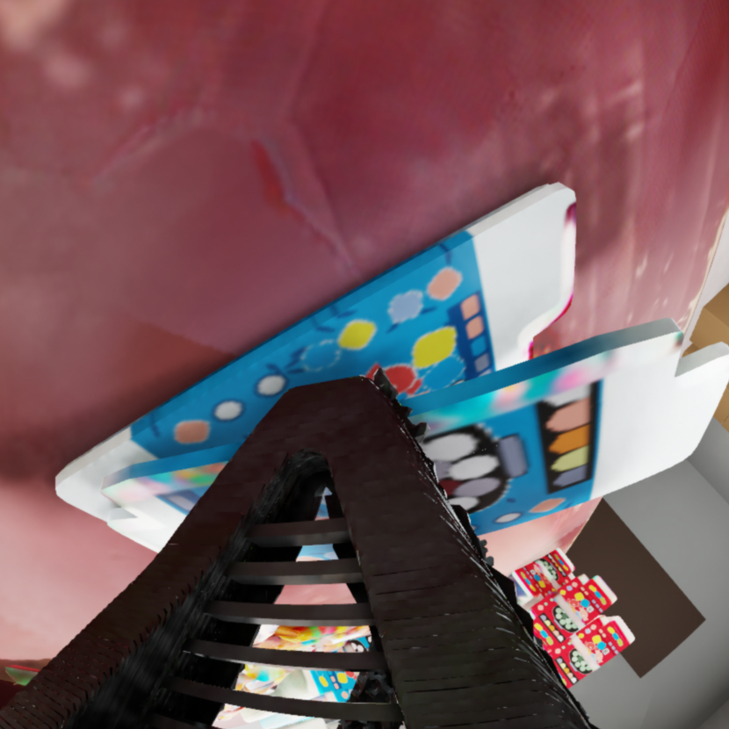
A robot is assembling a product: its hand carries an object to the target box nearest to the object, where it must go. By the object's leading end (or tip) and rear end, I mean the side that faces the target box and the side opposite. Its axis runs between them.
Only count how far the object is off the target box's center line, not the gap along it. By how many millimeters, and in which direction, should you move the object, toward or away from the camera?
5 mm away from the camera
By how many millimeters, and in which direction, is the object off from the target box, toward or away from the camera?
5 mm toward the camera
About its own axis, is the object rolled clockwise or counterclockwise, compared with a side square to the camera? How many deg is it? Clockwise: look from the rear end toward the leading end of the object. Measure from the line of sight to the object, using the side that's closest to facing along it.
Counterclockwise, 15.2°
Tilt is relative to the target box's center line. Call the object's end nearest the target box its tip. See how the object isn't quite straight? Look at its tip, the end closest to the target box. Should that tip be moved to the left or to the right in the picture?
Left
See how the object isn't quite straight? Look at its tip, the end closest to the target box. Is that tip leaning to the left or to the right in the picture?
Right
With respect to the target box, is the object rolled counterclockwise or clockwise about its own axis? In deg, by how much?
Counterclockwise, 1.2°
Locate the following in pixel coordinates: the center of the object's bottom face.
[396, 495]
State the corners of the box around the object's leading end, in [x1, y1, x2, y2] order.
[103, 320, 718, 564]
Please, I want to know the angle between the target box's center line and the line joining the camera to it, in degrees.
55.6°
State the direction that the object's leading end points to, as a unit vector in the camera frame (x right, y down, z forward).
[-0.14, -0.65, 0.75]
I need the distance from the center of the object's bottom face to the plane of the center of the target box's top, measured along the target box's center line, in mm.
25 mm
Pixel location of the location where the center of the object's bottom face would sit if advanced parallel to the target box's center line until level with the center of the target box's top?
[345, 404]
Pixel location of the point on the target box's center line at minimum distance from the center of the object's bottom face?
[397, 504]
